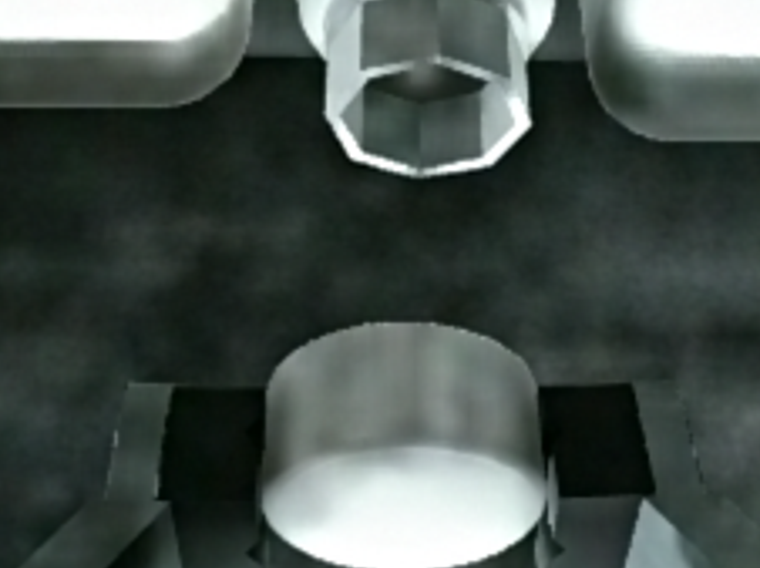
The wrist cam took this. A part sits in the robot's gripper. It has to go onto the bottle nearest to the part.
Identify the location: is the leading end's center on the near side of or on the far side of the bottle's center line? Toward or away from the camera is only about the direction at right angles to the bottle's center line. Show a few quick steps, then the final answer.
Leading end at [401, 400], bottle at [428, 120]
Gap along the axis ≈ 33.0 mm
Pushed straight on, it lands at [402, 154]
Its miss has a component of 34.2 px to the far side
Scale that way ≈ 4.8 px/mm
Offset = 34.2 / 4.8 = 7.1 mm
Answer: far side
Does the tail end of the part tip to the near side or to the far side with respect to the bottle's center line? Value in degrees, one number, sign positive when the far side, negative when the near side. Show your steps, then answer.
If it were straight, the part would be seen about 66° from end-on
It's seen about 57° from end-on
Its tail end leans 66 - 57 = 9° to the near side, so its leading end points to the far side
Answer: -9
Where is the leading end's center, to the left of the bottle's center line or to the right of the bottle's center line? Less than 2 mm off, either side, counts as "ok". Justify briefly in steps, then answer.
Leading end at [401, 400], bottle at [428, 120]
Gap along the axis ≈ 33.0 mm
Pushed straight on, it lands at [402, 154]
Its miss has a component of 26.4 px left
Scale that way ≈ 8.25 px/mm
Offset = 26.4 / 8.25 = 3.2 mm
Answer: left
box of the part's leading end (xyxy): [267, 320, 536, 466]
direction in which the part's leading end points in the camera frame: [-0.01, -0.65, 0.76]
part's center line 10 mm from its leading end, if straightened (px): [401, 485]
